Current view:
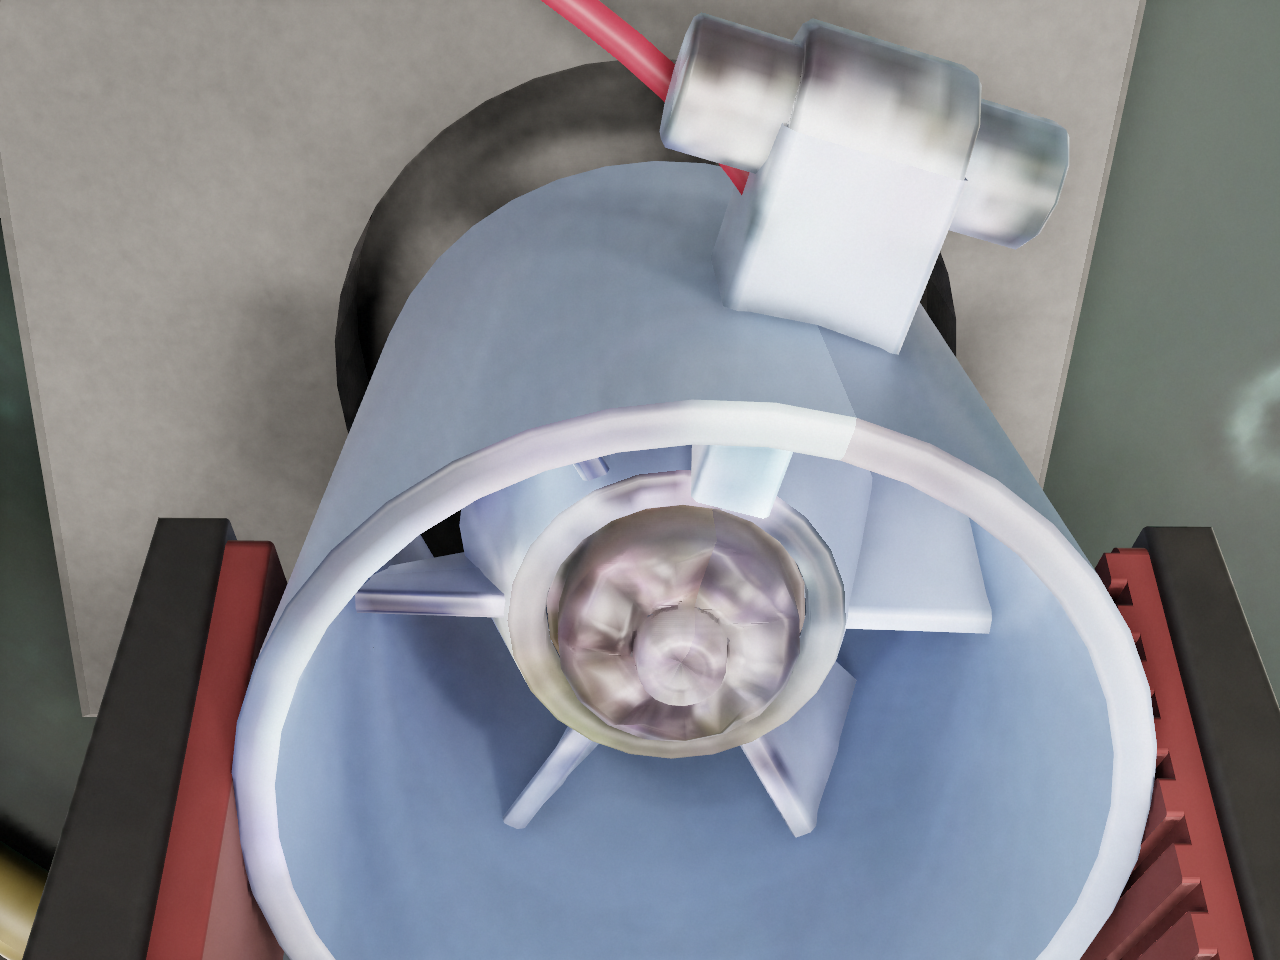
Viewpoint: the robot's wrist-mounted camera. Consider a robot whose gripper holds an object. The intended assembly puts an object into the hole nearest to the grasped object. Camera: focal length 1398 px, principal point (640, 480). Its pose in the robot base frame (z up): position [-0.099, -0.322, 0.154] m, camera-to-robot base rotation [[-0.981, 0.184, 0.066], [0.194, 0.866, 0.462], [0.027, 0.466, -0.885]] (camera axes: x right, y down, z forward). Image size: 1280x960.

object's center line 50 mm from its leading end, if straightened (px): (691, 787)

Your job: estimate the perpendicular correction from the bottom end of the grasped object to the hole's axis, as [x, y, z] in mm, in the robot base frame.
[0.0, -5.9, 0.0]

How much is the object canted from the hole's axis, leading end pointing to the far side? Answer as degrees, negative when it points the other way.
+1

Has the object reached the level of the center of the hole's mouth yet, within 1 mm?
no
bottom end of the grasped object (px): (660, 446)
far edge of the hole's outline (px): (669, 632)

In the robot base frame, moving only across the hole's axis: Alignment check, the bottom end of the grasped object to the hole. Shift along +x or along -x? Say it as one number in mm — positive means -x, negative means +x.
0.0

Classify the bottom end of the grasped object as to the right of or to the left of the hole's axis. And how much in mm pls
right, 0.7 mm
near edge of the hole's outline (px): (619, 59)

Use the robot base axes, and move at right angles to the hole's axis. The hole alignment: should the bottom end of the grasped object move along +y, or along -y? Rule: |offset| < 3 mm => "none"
-y
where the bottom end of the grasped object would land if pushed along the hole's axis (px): (659, 428)
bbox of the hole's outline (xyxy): [337, 57, 956, 633]

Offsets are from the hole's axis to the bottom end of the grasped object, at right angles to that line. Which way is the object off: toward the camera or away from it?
Away from the camera, 5.9 mm.

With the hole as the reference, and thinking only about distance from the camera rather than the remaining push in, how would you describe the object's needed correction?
Closer to the camera
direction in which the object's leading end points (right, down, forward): [-0.03, -0.45, 0.89]
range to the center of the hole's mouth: 13.7 cm
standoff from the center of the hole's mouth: 4.0 mm
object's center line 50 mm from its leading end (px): (691, 773)
